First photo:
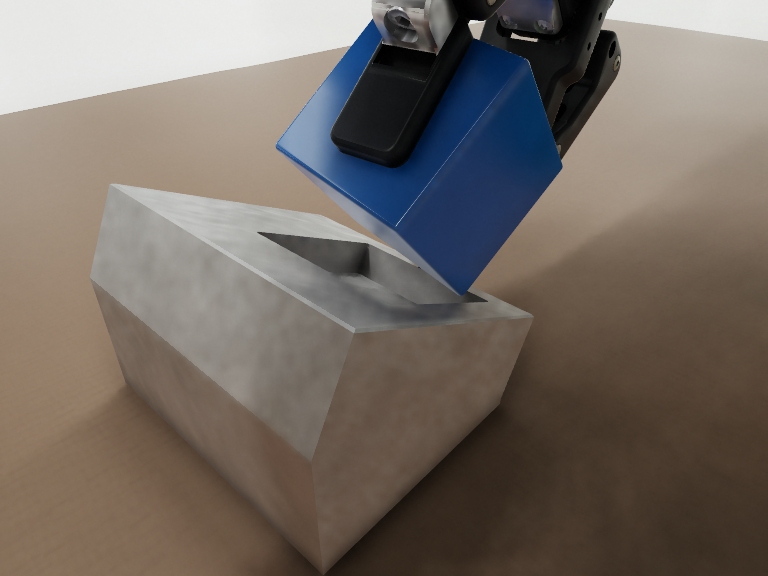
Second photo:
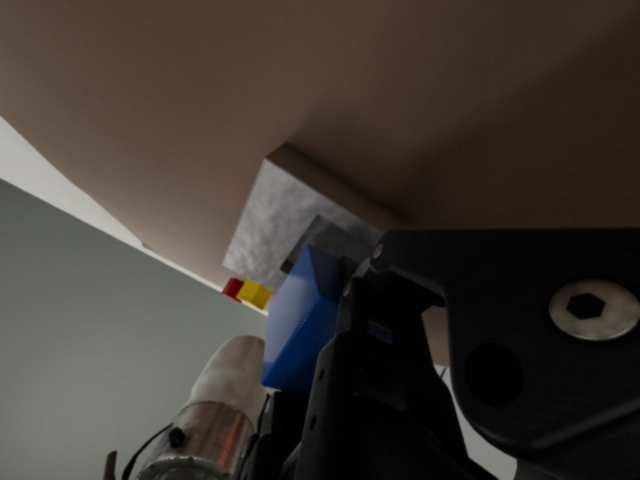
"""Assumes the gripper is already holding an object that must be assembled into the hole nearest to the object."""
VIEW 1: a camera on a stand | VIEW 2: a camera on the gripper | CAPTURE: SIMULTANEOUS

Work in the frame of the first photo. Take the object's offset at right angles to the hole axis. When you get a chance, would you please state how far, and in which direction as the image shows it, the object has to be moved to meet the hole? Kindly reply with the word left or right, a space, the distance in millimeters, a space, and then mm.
right 5.2 mm
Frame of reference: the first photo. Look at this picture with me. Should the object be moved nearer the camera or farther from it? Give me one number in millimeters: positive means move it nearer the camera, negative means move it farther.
-10.0 mm
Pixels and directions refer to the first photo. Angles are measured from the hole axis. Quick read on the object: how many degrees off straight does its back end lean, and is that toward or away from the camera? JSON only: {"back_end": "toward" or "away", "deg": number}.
{"back_end": "away", "deg": 12.1}
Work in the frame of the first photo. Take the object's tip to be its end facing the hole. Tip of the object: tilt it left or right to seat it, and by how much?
Right by 19.6°
